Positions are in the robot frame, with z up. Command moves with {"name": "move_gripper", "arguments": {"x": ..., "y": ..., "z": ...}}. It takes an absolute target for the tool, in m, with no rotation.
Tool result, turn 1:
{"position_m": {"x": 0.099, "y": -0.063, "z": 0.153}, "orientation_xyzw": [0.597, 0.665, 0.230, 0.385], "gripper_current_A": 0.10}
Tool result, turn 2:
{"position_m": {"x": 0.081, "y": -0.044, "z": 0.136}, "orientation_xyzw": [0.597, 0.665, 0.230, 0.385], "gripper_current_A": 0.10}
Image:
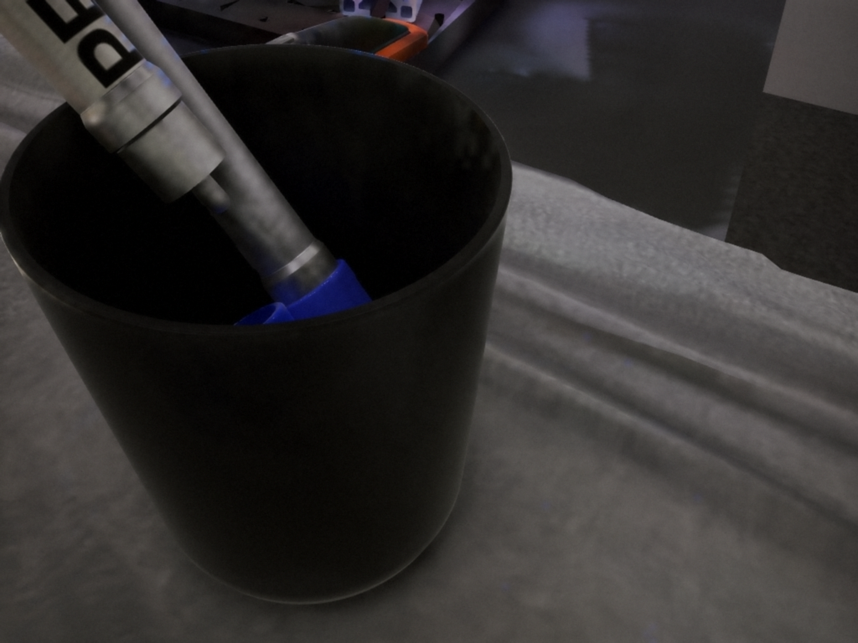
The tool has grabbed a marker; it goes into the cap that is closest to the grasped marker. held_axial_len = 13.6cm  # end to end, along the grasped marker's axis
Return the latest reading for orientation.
[0.597, 0.665, 0.230, 0.385]
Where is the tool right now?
{"x": 0.081, "y": -0.044, "z": 0.136}
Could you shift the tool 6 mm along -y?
{"name": "move_gripper", "arguments": {"x": 0.081, "y": -0.050, "z": 0.136}}
